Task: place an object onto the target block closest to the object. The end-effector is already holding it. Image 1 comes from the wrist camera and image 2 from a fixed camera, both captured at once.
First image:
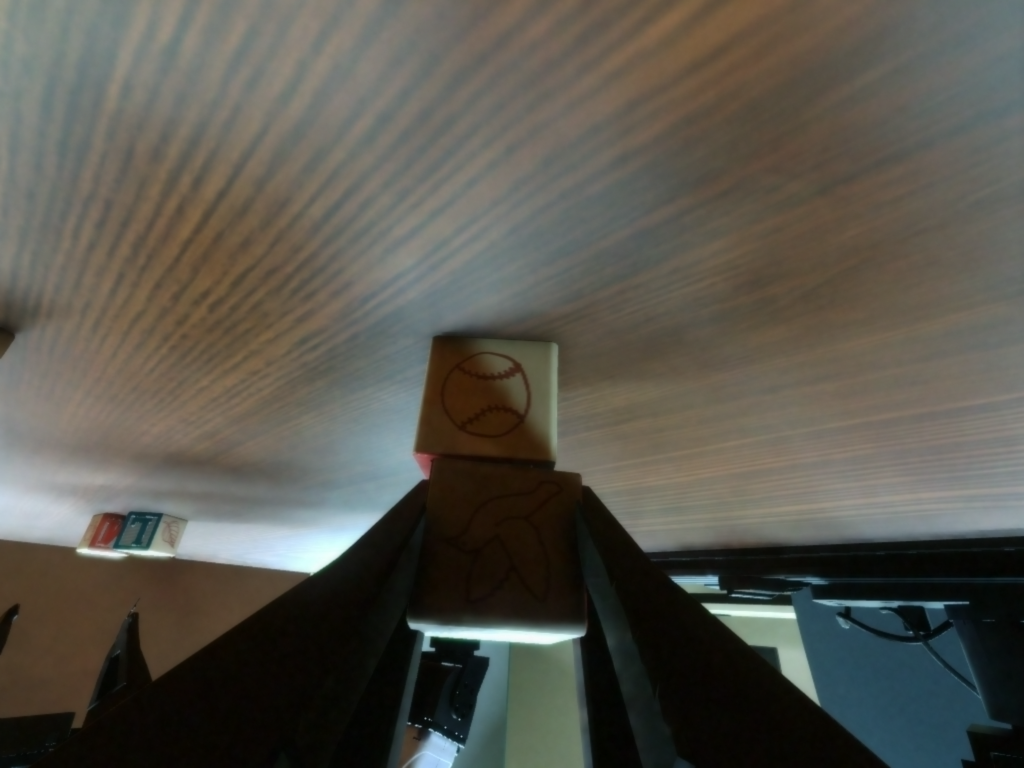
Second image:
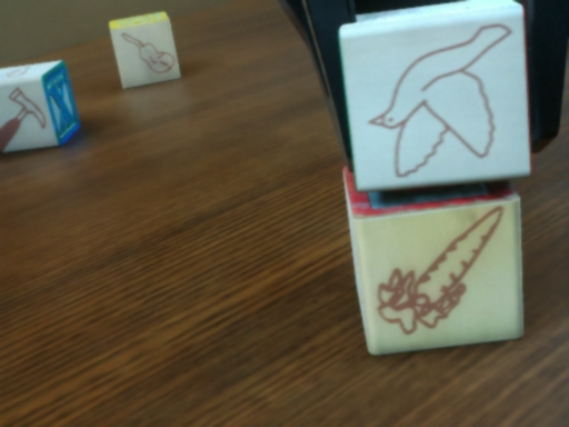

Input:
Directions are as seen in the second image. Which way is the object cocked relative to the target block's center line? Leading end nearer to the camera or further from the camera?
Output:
Nearer
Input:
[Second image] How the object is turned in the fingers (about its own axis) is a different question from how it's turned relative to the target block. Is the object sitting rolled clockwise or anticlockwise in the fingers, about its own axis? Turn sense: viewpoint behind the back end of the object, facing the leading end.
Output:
Clockwise
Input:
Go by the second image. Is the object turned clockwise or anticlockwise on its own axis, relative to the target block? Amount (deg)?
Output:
8 deg clockwise
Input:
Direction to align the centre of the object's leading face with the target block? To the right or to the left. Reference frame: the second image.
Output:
Left
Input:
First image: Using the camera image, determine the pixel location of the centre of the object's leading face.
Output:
[499, 487]
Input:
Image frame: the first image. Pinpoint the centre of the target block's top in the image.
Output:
[486, 477]
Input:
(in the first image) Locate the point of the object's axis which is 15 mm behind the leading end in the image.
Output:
[494, 556]
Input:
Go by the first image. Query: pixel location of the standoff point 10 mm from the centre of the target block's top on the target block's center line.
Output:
[482, 522]
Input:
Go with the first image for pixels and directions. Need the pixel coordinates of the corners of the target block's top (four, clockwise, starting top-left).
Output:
[409, 453], [557, 461], [546, 496], [431, 490]
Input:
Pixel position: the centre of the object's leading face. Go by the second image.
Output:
[439, 167]
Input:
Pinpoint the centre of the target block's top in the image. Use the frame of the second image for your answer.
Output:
[423, 179]
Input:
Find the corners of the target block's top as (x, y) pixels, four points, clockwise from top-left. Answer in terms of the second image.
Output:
[341, 164], [484, 145], [523, 198], [352, 220]
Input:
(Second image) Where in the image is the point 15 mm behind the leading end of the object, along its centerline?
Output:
[433, 89]
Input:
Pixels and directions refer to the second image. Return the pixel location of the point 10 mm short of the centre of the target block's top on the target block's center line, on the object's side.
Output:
[420, 130]
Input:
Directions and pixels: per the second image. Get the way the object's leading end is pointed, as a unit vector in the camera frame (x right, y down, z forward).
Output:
[0.13, 0.95, 0.29]
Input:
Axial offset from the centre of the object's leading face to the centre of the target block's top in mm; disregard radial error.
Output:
2.1 mm
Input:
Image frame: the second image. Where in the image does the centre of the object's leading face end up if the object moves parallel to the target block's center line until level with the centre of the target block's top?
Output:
[440, 177]
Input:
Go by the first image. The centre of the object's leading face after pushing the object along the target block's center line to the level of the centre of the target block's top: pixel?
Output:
[500, 478]
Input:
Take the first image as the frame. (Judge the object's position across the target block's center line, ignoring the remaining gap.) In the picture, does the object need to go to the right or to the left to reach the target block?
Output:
It needs to go to the left.
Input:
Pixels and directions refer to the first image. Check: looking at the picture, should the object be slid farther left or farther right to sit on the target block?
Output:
Farther left
